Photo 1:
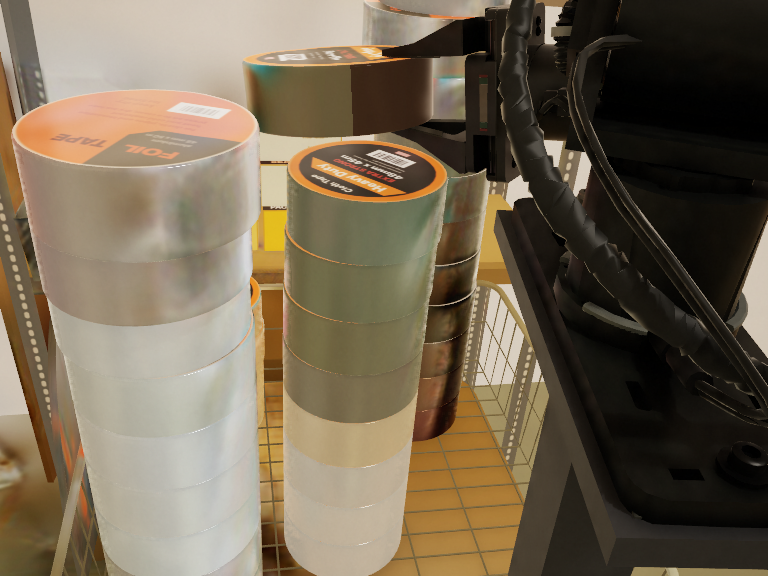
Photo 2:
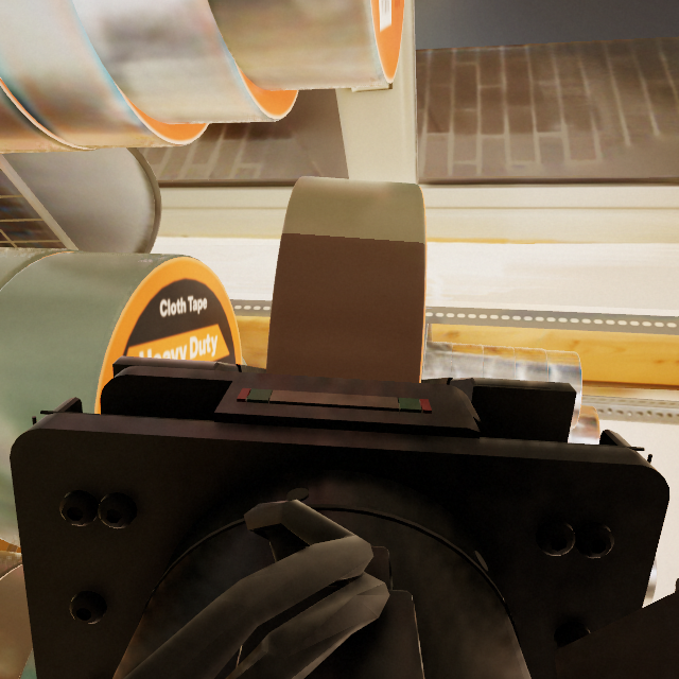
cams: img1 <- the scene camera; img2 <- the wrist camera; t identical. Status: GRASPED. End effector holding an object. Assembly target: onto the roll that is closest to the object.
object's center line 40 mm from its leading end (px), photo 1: [338, 61]

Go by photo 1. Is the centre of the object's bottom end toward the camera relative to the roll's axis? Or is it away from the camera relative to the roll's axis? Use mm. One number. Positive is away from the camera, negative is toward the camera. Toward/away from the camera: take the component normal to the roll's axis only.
-17.1

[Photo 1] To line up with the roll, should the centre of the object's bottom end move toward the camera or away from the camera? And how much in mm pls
away, 17.1 mm
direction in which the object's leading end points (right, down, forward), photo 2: [-1.00, -0.07, 0.03]

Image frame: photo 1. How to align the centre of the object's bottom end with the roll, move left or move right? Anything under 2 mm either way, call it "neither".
right

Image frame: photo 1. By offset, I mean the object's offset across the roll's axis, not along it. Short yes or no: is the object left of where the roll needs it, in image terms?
Yes
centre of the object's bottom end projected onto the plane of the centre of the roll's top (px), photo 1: [339, 175]
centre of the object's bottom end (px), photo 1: [341, 119]
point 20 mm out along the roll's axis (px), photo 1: [369, 143]
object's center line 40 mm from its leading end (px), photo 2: [391, 353]
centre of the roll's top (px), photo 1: [367, 168]

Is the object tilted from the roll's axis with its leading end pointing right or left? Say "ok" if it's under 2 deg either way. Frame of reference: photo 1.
right
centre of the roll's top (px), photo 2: [187, 406]

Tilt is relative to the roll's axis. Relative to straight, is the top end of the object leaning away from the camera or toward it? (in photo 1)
It leans 8.1 degrees away from the camera.

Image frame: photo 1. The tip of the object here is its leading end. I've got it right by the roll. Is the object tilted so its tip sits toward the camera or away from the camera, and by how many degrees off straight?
Tip toward the camera, 8.1°
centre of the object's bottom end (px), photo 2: [292, 346]
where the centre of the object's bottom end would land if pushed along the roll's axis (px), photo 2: [192, 340]
